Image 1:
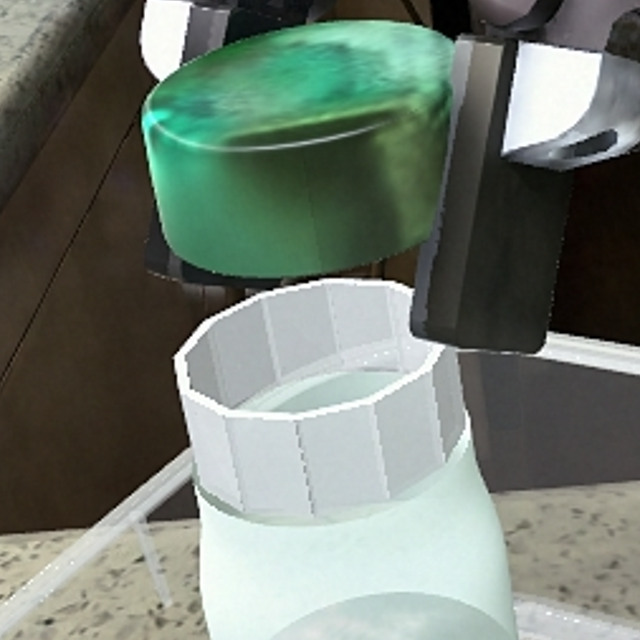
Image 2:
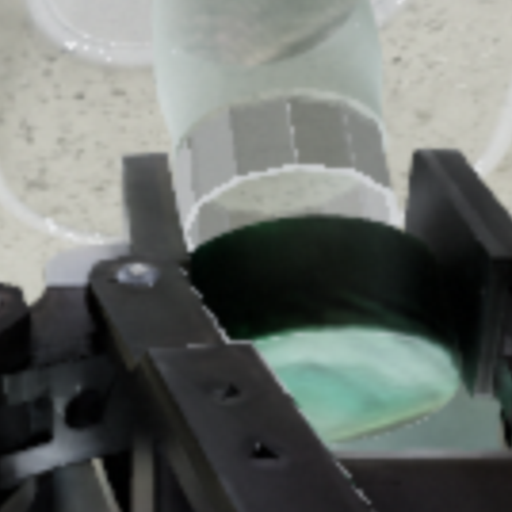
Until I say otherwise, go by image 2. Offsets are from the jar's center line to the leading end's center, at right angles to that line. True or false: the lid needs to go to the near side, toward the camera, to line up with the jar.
False
